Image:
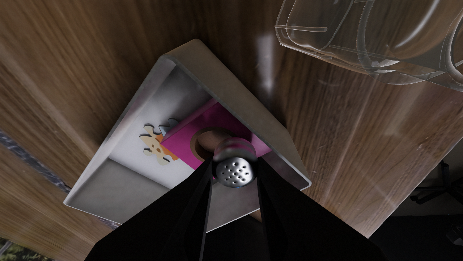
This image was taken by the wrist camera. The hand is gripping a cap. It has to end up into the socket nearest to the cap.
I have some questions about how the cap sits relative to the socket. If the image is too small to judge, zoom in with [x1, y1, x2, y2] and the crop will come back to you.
[200, 90, 330, 220]
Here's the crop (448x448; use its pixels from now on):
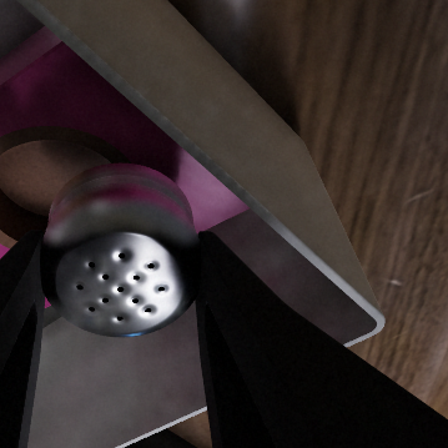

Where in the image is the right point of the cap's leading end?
[192, 231]

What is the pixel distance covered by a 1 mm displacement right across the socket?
4.0

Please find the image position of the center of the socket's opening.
[54, 199]

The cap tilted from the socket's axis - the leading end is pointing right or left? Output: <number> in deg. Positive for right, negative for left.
+1

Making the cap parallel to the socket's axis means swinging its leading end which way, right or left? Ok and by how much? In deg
left, 1°

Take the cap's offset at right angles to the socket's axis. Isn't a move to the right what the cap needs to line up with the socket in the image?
No

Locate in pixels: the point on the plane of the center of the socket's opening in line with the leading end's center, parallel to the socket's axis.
[120, 192]

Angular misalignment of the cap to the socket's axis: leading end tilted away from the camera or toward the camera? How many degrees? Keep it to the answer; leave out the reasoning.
away, 9°

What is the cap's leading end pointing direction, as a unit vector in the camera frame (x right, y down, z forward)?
[0.02, -0.45, 0.89]

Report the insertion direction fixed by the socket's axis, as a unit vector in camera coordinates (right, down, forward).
[0.02, -0.58, 0.81]

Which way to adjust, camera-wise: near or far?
Far.

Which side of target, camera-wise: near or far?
Near.

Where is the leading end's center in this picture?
[120, 225]
